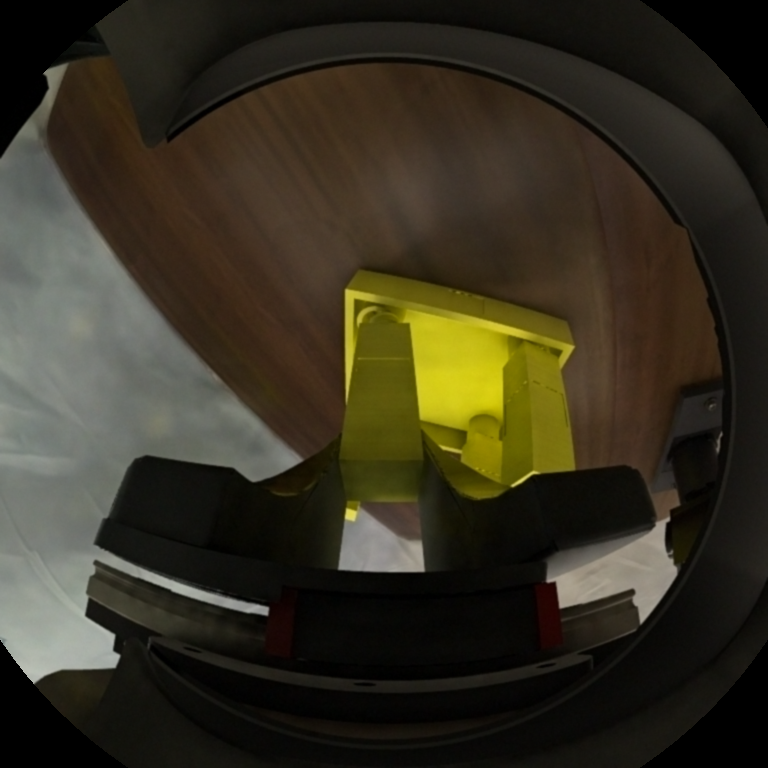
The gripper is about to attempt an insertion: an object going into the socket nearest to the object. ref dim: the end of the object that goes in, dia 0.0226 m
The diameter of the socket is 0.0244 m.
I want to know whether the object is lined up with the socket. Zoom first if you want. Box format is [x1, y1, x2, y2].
[280, 250, 460, 430]
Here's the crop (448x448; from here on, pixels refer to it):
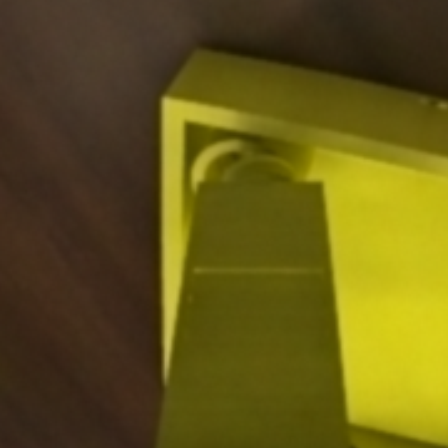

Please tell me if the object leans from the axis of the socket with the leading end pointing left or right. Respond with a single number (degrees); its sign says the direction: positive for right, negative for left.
-10

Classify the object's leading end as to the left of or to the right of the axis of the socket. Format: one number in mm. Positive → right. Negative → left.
4.2

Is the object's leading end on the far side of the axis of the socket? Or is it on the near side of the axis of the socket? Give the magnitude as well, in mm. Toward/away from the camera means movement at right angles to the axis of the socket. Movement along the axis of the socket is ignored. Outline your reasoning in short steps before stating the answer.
Leading end at x=262, y=184, socket at x=244, y=187
Gap along the axis ≈ 5.6 mm
Pushed straight in, it lands at x=267, y=173
Its miss has a component of 21.8 px to the near side
Scale that way ≈ 2.75 px/mm
Offset = 21.8 / 2.75 = 7.9 mm
Answer: near side, 7.9 mm

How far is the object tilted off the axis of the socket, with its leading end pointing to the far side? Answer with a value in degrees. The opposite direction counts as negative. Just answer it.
12

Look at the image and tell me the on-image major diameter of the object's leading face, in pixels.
75 px

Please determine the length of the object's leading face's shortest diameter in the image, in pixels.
65 px

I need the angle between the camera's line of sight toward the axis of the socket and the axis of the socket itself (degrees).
40°

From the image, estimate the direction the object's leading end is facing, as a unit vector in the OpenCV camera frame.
[0.01, -0.63, 0.77]

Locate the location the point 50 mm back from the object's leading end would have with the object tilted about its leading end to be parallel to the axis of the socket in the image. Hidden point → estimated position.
x=209, y=311
